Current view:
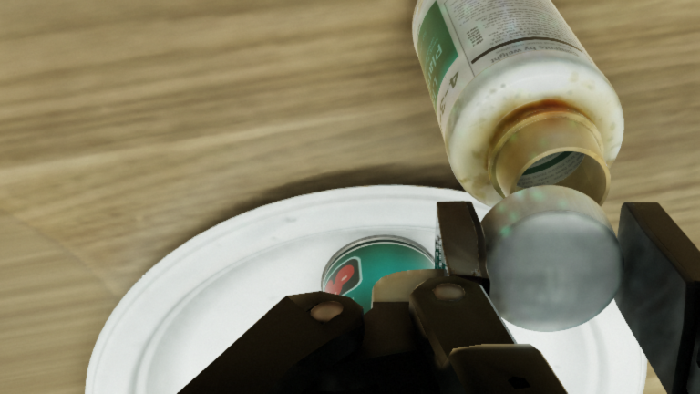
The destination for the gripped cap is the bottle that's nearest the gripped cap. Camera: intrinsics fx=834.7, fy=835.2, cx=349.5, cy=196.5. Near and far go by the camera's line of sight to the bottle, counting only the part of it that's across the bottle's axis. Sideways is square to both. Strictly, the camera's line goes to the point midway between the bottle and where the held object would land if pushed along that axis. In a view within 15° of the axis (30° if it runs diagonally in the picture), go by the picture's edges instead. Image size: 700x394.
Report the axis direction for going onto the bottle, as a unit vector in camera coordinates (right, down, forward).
[-0.07, -0.57, 0.82]

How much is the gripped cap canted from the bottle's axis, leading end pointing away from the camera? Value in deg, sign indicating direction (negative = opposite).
10

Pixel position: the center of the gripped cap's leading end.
x=541, y=246

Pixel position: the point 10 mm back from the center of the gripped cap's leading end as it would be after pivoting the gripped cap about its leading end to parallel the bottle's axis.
x=554, y=279

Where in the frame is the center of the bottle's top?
x=560, y=190

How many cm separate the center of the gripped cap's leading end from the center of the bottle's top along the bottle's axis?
1.8 cm

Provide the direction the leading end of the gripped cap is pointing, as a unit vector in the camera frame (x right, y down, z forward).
[0.02, -0.43, 0.90]

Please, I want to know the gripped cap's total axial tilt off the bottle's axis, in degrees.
10°
